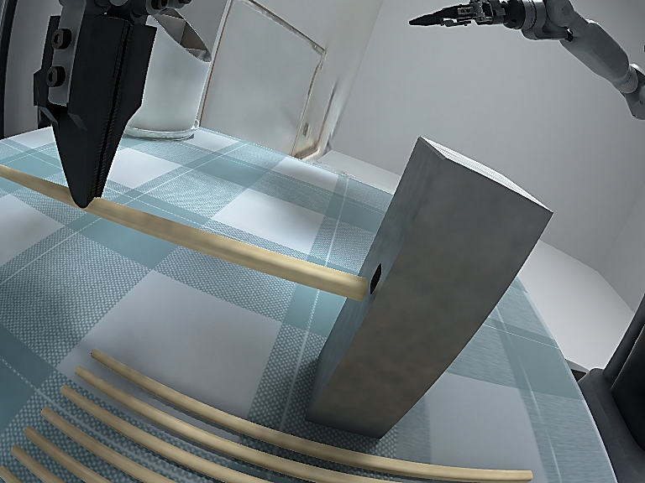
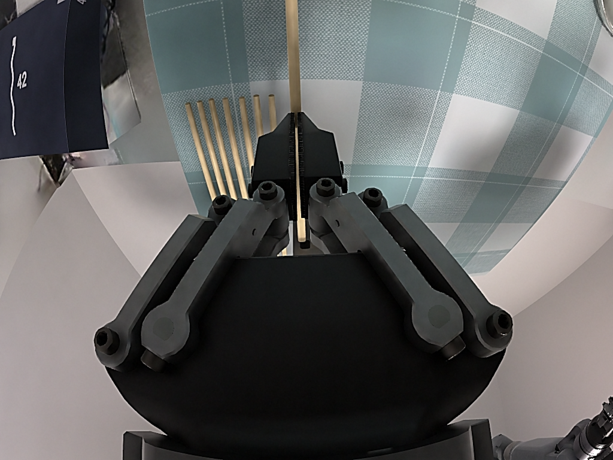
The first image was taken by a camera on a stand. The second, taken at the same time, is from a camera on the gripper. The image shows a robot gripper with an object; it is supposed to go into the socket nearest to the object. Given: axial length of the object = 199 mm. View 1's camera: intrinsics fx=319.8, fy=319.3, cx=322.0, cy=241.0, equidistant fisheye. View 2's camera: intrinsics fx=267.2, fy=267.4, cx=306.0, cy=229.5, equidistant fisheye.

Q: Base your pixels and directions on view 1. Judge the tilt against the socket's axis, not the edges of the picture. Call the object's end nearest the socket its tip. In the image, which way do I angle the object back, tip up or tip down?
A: Tip down
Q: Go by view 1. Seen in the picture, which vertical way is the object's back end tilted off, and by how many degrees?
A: Down, 3°
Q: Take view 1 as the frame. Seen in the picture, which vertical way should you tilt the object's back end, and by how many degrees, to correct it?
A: Up, 3°
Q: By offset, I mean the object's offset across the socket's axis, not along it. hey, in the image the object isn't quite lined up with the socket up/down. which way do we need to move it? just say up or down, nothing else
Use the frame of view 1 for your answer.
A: up
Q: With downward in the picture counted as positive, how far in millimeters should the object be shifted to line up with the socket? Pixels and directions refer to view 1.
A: -4.0 mm
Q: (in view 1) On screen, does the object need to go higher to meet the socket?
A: Yes
